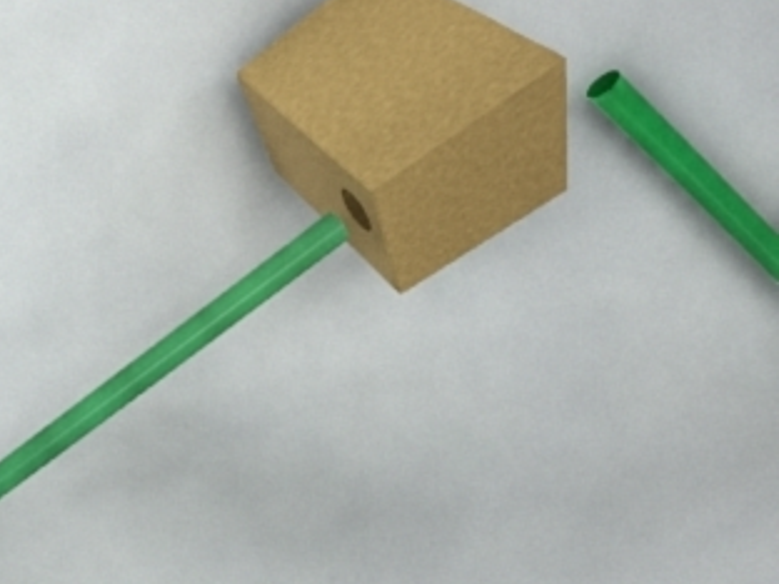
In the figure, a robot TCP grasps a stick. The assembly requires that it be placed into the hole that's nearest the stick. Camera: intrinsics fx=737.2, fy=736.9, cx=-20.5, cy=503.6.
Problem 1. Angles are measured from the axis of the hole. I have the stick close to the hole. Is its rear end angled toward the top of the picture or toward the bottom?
Bottom

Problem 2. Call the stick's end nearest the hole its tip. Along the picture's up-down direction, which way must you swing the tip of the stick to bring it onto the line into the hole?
Downward

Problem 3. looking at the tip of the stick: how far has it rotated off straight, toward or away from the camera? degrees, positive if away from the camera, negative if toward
+10°
